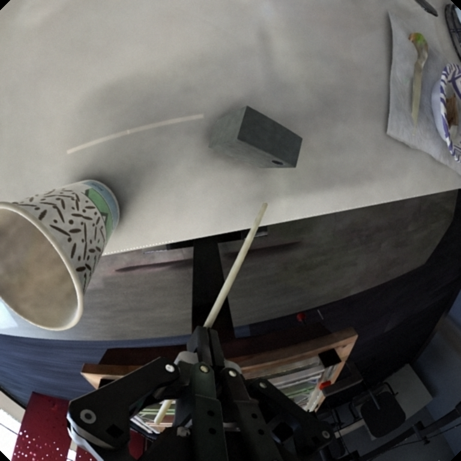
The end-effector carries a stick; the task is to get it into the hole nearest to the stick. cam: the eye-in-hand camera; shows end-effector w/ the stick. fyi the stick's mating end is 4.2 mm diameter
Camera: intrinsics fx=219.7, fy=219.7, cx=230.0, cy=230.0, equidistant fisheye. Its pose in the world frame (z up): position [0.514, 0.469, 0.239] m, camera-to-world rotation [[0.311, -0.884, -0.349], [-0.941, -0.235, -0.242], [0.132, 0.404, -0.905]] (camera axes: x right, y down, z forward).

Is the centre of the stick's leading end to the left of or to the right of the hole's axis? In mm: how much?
0.6 mm left
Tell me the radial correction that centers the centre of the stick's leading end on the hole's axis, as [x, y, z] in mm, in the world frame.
[0.4, 0.0, 1.6]
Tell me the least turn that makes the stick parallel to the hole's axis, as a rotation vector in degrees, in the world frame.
[3, -5, 11]
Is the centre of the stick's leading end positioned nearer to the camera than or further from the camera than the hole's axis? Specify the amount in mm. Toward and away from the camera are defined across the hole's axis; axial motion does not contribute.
Can't tell exactly from this view: somewhere between 5.0 mm nearer and 7.0 mm further. A closer look or another angle would help.
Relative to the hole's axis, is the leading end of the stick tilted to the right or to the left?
right
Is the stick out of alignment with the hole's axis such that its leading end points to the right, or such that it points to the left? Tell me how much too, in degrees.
9 deg right
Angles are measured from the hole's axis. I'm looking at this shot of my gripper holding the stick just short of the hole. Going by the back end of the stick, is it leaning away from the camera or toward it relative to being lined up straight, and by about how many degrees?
Toward the camera, 9°
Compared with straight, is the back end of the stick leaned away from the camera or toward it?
Toward the camera
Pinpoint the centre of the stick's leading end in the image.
(265, 203)
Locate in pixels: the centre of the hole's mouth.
(277, 162)
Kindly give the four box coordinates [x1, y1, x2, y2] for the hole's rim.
[271, 160, 283, 164]
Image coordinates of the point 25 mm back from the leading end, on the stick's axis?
(250, 236)
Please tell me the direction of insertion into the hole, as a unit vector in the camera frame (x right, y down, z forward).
[0.27, -0.96, -0.10]
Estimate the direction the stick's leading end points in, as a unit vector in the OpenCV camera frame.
[0.43, -0.90, 0.04]
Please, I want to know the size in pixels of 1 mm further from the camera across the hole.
0.4
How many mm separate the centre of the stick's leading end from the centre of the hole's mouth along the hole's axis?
29.2 mm
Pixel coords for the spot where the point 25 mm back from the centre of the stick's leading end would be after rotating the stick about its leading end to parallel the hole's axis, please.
(255, 238)
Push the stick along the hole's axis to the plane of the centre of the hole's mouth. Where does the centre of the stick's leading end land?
(276, 163)
